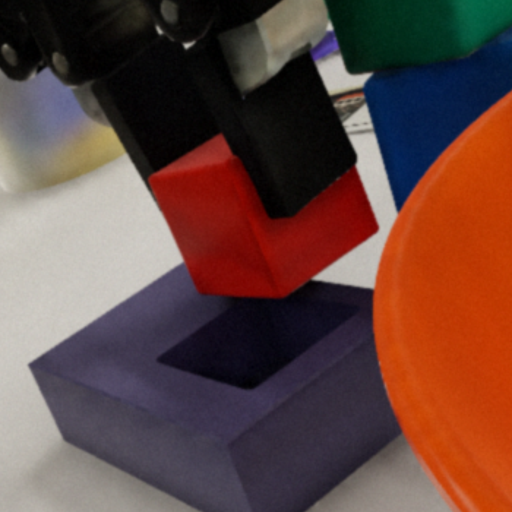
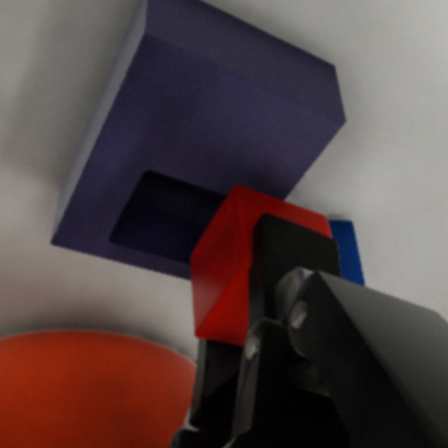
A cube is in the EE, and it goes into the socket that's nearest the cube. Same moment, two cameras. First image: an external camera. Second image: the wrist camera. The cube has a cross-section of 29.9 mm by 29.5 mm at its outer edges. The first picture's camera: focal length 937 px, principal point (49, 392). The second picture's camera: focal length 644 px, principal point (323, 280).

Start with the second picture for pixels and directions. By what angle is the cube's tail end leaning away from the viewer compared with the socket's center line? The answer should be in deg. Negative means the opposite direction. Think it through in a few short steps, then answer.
Leading end at (257, 235)
10 mm back along its center line: (261, 261)
If it were straight, that would be at (259, 263)
The difference has a component of 2.2 px toward the viewer
At about 2.29 px/mm, that's 2.2 / 2.29 = 1.0 mm
Its tail end leans asin(1.0 / 10) = 6° that way, so its leading end points away from the viewer
=> -6

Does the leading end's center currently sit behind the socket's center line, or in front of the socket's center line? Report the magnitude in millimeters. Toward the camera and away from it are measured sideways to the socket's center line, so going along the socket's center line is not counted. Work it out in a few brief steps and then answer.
The second picture: leading end at (257, 235), socket at (179, 223)
The first picture: leading end at (285, 265), socket at (254, 335)
Let g be the gap along the axis, d the offset away from the second picture's camera, and s the offset to the right in the second picture
s ≈ 21.7 mm
In the second picture it looks 2.4 mm out along the axis: 0.74 g + 0.67 d - 0.05 s = 2.4
In the first picture it looks 12.1 mm out along the axis: 0.9 g - 0.22 d + 0.38 s = 12.1
Solving: g = 4.4 mm, d = 0.4 mm
=> 0.4 mm behind
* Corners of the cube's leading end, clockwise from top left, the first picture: (196, 296), (289, 234), (383, 230), (281, 302)
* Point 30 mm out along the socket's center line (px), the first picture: (207, 202)
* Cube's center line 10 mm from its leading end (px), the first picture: (269, 223)
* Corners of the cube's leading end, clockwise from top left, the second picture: (234, 180), (328, 215), (277, 281), (187, 256)
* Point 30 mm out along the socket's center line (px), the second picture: (177, 312)
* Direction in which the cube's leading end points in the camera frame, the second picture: [-0.17, -0.74, 0.66]
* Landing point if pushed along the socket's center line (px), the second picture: (256, 224)
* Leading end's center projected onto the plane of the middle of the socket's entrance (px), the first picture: (291, 282)

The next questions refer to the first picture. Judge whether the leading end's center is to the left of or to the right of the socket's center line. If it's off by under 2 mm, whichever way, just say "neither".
Right

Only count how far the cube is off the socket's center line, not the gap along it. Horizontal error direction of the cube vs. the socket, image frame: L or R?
R
